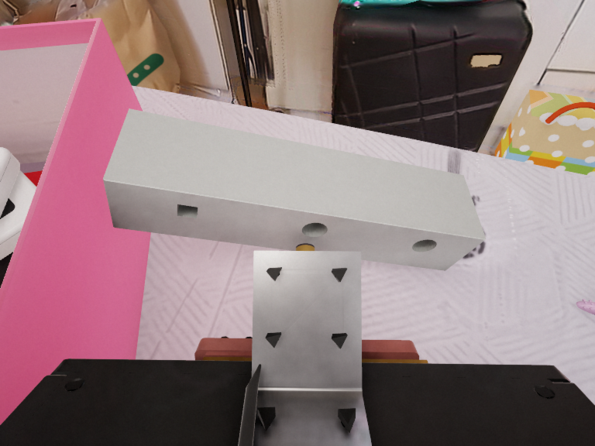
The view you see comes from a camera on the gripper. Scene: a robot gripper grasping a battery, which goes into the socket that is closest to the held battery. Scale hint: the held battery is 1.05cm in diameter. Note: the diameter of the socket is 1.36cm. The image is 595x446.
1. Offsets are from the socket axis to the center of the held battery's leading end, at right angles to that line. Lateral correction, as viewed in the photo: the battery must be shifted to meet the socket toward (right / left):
Right
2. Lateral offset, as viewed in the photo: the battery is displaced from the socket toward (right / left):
Left
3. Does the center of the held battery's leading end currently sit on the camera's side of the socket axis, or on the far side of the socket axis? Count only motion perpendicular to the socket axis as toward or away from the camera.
Far side
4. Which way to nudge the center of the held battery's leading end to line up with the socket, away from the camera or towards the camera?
Towards
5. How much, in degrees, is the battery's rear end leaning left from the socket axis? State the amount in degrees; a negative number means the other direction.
+1
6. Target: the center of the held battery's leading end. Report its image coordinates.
[305, 247]
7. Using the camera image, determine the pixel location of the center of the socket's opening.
[314, 230]
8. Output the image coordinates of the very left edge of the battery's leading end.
[295, 247]
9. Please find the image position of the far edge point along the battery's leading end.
[305, 251]
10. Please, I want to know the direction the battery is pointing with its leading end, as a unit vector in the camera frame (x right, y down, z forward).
[0.00, -0.85, 0.53]
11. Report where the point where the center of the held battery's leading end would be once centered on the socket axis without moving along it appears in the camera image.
[315, 237]
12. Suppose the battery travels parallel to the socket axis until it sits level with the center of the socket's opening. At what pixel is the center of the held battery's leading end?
[305, 239]
